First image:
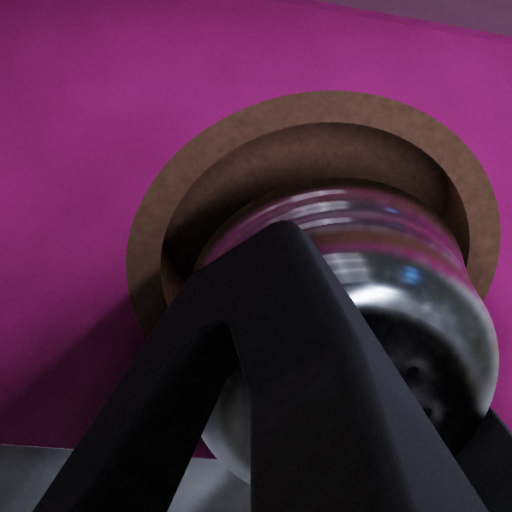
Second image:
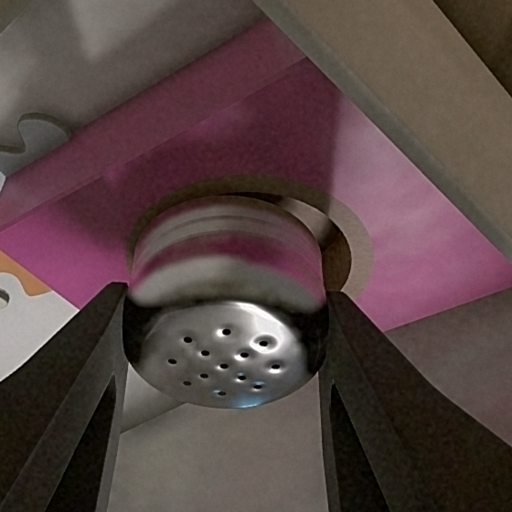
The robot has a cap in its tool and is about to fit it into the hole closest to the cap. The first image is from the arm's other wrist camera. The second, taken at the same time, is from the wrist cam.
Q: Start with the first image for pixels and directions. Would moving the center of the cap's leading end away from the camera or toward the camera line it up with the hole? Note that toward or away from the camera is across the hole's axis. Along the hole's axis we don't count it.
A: Toward
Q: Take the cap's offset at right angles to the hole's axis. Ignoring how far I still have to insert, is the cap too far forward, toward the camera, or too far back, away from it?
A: It's too far back.
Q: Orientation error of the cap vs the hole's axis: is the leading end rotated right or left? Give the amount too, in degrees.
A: Right, 2°
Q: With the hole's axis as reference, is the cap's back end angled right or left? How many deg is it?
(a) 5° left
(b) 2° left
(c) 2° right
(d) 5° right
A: b
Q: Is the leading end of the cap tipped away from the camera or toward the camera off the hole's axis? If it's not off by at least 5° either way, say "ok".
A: ok
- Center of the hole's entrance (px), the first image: (318, 260)
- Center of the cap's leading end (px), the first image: (329, 295)
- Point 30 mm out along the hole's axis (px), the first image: (363, 425)
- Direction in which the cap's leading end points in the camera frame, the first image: [-0.17, -0.52, 0.83]
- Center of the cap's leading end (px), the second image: (227, 264)
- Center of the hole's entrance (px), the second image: (248, 265)
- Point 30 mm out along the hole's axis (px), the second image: (247, 420)
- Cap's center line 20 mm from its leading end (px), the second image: (224, 359)
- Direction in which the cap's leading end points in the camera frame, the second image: [0.03, -0.62, 0.78]
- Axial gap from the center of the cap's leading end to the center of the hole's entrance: 1 mm
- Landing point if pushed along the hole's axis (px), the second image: (227, 258)
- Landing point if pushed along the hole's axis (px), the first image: (327, 288)
